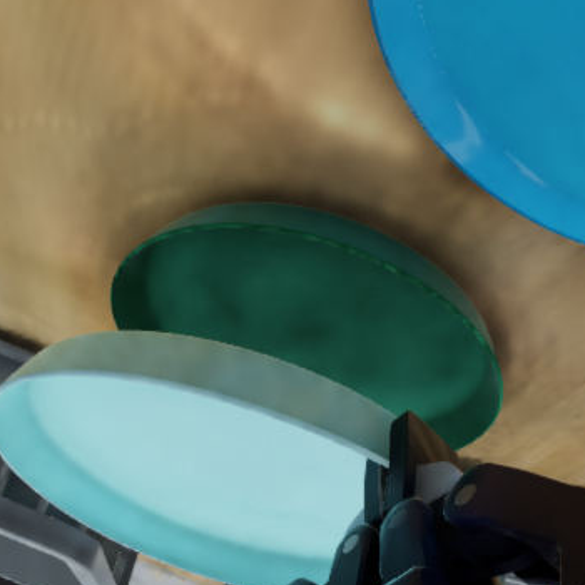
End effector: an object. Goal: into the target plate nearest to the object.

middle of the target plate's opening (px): (298, 370)
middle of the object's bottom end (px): (239, 470)
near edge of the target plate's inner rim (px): (344, 249)
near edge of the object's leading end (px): (271, 351)
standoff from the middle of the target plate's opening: 63.1 mm
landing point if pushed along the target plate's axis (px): (285, 332)
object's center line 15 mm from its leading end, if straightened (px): (227, 507)
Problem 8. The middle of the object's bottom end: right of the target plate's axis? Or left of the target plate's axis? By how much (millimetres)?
10.5 mm left
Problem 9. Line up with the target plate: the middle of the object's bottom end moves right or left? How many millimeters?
10.5 mm right
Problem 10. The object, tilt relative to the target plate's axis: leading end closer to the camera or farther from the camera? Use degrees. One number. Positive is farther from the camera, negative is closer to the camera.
3
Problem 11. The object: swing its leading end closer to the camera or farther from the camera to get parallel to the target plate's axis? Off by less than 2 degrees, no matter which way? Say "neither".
closer
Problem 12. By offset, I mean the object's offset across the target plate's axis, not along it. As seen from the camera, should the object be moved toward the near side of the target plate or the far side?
far
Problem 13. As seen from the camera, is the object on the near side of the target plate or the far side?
near
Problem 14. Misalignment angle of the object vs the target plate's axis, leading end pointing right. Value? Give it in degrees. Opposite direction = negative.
-1
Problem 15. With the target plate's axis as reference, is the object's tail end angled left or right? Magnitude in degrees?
1 degree right
